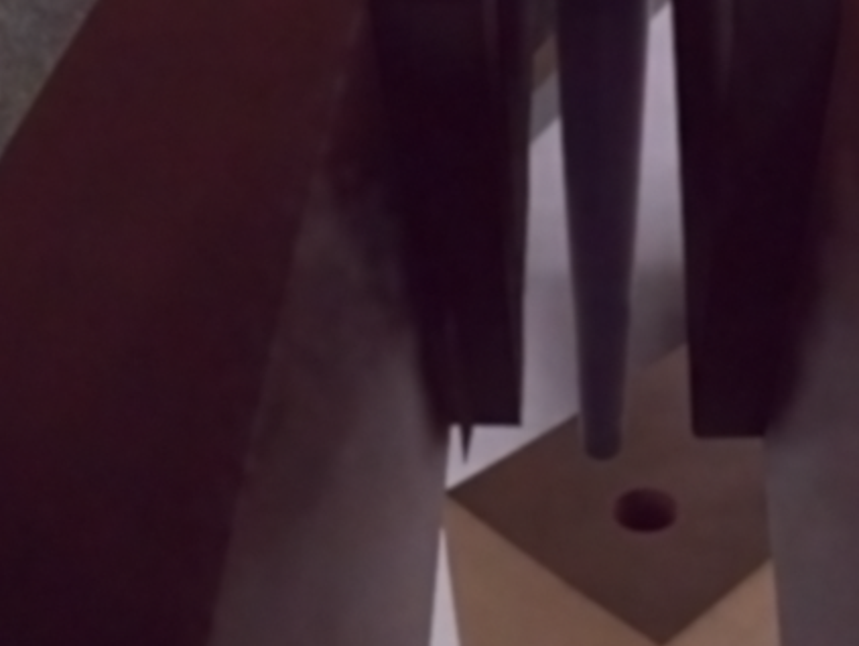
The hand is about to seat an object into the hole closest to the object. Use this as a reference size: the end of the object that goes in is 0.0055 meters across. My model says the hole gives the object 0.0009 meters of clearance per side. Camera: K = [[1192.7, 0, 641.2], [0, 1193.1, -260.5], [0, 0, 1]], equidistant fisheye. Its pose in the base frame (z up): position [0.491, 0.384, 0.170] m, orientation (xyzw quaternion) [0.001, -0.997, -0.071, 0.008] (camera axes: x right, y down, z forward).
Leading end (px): [602, 451]
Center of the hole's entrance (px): [645, 510]
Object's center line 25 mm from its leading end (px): [601, 311]
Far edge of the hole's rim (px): [645, 488]
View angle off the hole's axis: 44.8°
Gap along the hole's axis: 12.4 mm
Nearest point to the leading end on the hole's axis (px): [646, 429]
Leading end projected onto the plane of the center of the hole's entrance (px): [603, 532]
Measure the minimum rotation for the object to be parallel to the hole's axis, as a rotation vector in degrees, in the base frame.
[18, 0, 1]
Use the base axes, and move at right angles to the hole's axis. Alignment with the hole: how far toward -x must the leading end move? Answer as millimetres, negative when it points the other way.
4.5
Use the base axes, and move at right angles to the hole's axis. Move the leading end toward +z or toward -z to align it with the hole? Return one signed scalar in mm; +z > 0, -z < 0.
-3.5
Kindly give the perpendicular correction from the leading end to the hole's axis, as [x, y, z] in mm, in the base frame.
[-4.5, 0.0, -3.5]
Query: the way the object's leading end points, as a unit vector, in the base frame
[0.01, 0.95, -0.31]
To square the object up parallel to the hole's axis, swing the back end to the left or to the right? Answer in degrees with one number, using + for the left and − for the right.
0.7
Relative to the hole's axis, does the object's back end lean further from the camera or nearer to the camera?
Nearer
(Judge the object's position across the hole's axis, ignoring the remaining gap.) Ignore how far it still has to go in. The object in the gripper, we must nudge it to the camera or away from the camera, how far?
Away from the camera, 3.5 mm.
